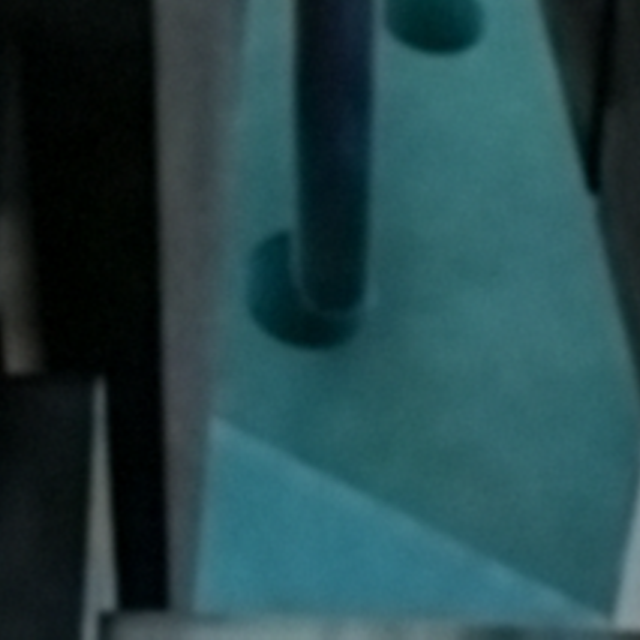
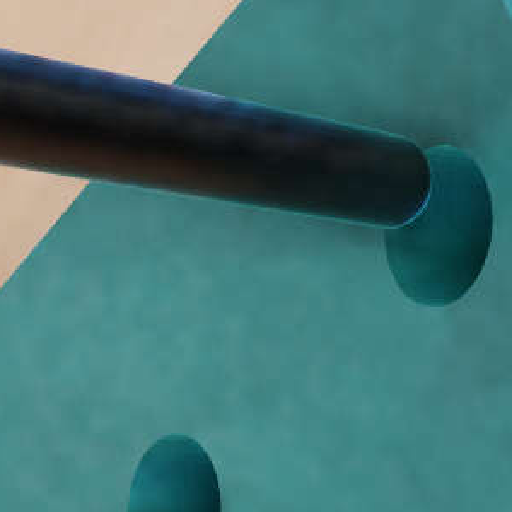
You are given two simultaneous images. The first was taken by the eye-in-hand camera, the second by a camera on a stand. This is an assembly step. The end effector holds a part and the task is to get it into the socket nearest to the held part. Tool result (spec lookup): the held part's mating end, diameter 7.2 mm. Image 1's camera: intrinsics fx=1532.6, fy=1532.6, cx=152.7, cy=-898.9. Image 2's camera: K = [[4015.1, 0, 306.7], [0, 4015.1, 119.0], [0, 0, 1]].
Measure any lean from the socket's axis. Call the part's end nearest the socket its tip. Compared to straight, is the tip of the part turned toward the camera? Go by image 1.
No

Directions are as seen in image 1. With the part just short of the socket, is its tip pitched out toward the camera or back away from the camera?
Back away from the camera

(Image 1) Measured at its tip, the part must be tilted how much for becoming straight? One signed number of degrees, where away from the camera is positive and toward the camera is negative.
-4°

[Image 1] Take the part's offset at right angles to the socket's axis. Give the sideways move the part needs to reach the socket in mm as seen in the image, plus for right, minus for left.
-2 mm

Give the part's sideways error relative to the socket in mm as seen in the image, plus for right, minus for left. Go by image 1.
+2 mm

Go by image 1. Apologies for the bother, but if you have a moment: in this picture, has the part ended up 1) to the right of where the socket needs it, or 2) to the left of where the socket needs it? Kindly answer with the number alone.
1

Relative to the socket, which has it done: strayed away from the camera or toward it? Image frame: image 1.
toward

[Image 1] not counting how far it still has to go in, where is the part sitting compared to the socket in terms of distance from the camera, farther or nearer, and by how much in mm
nearer, 2 mm
